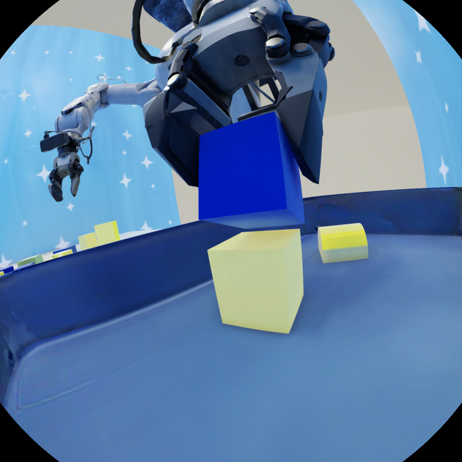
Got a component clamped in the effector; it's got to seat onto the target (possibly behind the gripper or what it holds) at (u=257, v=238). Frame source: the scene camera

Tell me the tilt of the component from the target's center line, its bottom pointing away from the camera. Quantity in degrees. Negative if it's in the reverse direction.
-16

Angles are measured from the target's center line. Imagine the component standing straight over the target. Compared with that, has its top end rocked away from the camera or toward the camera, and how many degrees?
Away from the camera, 16 degrees.

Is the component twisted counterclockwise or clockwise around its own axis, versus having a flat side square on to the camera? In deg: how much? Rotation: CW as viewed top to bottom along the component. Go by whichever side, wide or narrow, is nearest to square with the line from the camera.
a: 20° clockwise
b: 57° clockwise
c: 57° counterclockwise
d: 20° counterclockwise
a

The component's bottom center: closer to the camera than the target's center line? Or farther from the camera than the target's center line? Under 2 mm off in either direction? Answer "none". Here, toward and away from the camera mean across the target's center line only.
closer

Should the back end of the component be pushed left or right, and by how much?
Left, 6°
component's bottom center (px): (260, 221)
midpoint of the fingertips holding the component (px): (256, 185)
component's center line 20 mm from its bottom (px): (256, 169)
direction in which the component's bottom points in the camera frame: [0.03, 0.99, -0.10]
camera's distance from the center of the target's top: 7.5 cm
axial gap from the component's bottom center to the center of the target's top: 6.6 mm
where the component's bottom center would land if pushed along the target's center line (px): (262, 239)
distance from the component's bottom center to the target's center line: 4.1 mm
